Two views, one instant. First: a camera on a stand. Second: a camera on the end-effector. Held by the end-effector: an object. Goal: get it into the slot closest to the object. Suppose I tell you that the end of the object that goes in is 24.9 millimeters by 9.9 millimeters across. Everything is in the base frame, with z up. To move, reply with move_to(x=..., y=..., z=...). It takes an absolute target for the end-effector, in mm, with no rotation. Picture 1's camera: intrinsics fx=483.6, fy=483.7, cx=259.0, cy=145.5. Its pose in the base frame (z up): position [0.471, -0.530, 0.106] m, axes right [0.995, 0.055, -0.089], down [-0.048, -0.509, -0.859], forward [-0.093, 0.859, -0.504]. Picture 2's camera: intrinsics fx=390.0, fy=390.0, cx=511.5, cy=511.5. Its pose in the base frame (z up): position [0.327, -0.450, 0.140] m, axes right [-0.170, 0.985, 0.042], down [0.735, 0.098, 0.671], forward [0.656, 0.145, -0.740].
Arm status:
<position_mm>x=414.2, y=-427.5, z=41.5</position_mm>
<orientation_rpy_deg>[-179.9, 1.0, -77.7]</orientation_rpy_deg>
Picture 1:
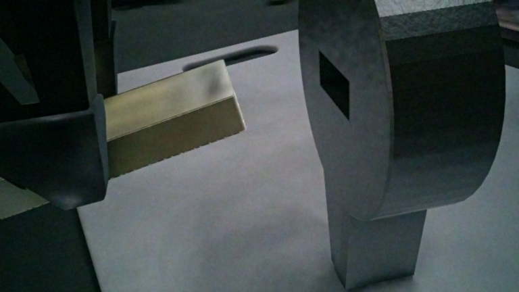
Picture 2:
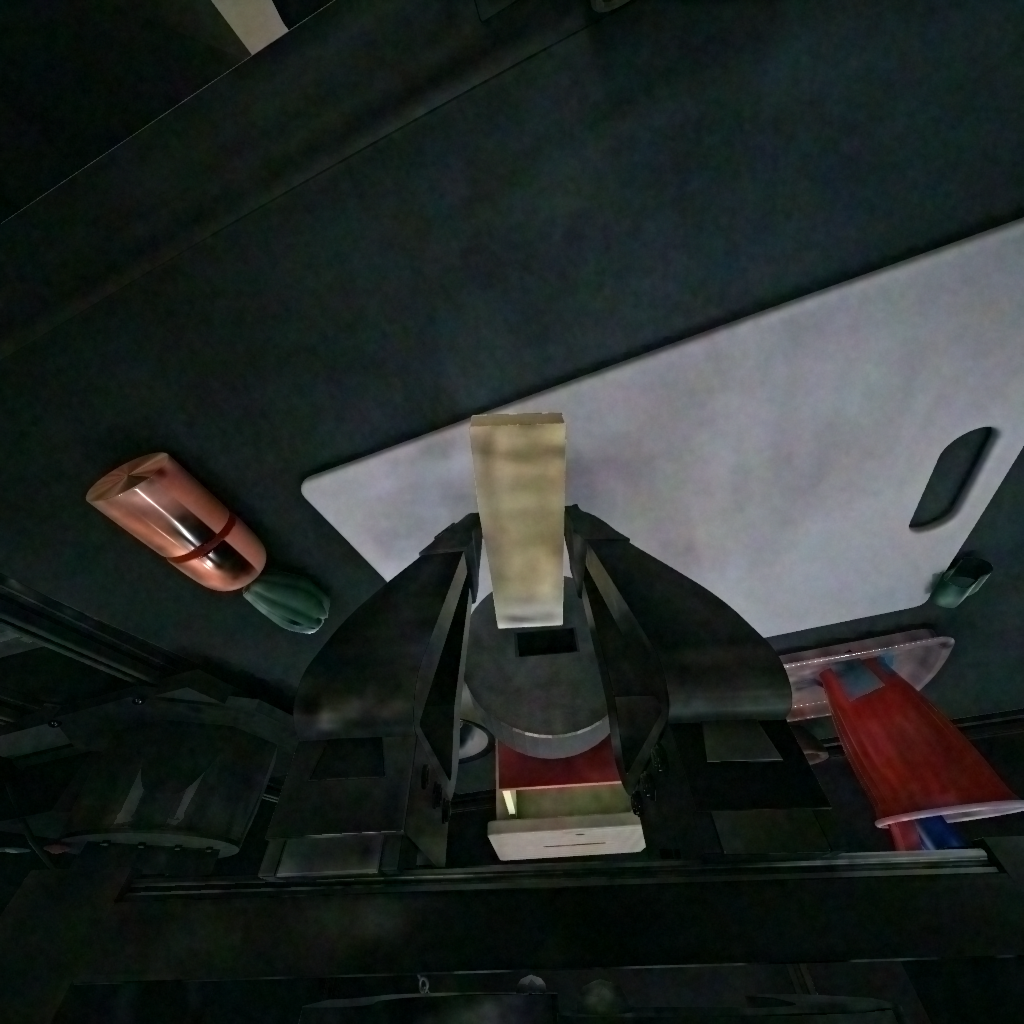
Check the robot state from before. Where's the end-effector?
x=414.2, y=-427.5, z=41.5
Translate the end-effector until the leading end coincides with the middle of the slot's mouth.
move_to(x=439.9, y=-414.4, z=36.5)
